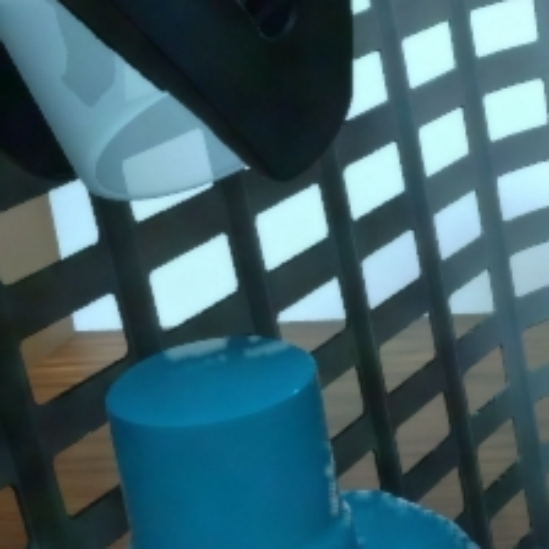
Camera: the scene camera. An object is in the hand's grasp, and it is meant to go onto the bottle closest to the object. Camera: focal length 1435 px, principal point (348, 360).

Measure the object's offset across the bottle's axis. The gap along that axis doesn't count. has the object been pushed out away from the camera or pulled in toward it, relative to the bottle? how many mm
pushed out away from the camera, 1.8 mm
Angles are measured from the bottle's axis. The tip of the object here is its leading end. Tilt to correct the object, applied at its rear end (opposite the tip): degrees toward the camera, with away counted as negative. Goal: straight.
-10°
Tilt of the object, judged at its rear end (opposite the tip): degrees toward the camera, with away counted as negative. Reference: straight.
10°
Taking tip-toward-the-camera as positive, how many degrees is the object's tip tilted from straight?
-10 degrees
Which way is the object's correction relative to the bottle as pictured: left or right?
Left
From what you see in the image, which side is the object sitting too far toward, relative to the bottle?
The right
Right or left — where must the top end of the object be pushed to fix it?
It must be pushed to the right.
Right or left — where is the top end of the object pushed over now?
It is pushed over to the left.
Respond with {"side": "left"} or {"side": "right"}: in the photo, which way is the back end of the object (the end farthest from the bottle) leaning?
{"side": "left"}
